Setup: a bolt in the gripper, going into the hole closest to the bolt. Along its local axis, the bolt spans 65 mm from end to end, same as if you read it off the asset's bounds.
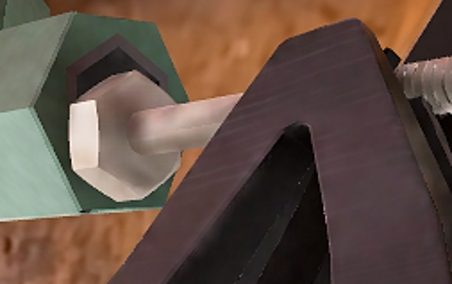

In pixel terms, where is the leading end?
(110, 138)
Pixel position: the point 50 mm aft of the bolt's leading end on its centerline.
(423, 88)
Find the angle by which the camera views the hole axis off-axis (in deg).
44 deg
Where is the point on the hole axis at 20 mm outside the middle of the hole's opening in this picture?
(227, 93)
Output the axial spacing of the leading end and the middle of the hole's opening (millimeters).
1.9 mm
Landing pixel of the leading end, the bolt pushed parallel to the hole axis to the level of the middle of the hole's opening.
(101, 139)
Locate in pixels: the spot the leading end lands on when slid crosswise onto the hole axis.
(130, 110)
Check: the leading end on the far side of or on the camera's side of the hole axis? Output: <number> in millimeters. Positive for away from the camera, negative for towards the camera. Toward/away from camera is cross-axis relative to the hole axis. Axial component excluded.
-4.3
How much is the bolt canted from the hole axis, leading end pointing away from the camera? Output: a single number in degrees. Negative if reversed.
1
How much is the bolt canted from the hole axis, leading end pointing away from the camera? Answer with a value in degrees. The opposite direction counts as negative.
1
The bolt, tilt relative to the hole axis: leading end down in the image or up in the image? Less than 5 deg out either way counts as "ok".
ok
